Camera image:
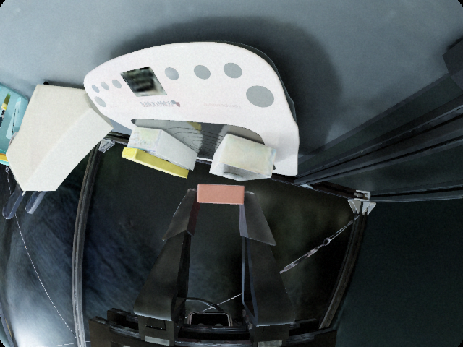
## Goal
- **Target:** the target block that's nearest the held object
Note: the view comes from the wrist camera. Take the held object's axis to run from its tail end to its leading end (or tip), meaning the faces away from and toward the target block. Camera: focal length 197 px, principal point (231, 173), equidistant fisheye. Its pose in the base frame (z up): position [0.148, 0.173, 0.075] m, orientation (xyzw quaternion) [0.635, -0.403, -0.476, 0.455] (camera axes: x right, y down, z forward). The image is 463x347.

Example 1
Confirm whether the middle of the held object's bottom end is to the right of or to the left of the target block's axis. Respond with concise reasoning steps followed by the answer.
Leading end at (221, 184), target block at (233, 175)
Gap along the axis ≈ 10.5 mm
Pushed straight on, it lands at (224, 170)
Its miss has a component of 9.8 px left
Scale that way ≈ 1.3 px/mm
Offset = 9.8 / 1.3 = 7.5 mm
Answer: left

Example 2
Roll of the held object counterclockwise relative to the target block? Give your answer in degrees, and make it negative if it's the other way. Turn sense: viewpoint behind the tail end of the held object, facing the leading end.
9

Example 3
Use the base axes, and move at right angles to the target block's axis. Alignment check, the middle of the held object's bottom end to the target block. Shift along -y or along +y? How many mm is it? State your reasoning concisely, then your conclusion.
Move right ≈ 7.6 mm, along [0.19, -0.98, 0.00]
Move to the far side ≈ 18.6 mm, along [-0.98, -0.19, 0.00]
y: 7.6 × -0.98 + 18.6 × -0.19 = -11.0 mm
Answer: -y, 11.0 mm

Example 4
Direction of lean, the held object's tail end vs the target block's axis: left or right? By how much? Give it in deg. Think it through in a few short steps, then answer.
Leading end at (221, 184)
10 mm back along its center line: (220, 198)
If it were straight, that would be at (217, 197)
The difference has a component of 2.8 px right
At about 1.39 px/mm, that's 2.8 / 1.39 = 2.0 mm
Its tail end leans asin(2.0 / 10) = 12° that way, so its leading end points left
Answer: right, 12°

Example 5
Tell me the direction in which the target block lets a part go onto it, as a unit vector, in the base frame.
[0.00, 0.00, -1.00]

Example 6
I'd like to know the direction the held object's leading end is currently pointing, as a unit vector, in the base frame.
[0.02, 0.21, -0.98]

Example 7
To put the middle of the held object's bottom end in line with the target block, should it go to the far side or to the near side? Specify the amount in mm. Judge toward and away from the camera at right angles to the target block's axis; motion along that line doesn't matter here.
Hard to tell from this view: probably between 1.0 mm to the far side and 28.0 mm to the far side. A closer look or another angle would help.

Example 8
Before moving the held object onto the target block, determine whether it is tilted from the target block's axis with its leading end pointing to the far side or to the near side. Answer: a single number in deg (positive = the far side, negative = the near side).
-4

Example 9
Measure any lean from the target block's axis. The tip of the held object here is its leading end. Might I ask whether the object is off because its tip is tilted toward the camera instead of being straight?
Yes
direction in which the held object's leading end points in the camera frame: [0.04, -1.00, 0.06]
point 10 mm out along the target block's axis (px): (230, 187)
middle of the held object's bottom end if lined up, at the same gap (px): (230, 188)
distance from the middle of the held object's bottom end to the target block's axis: 20.1 mm
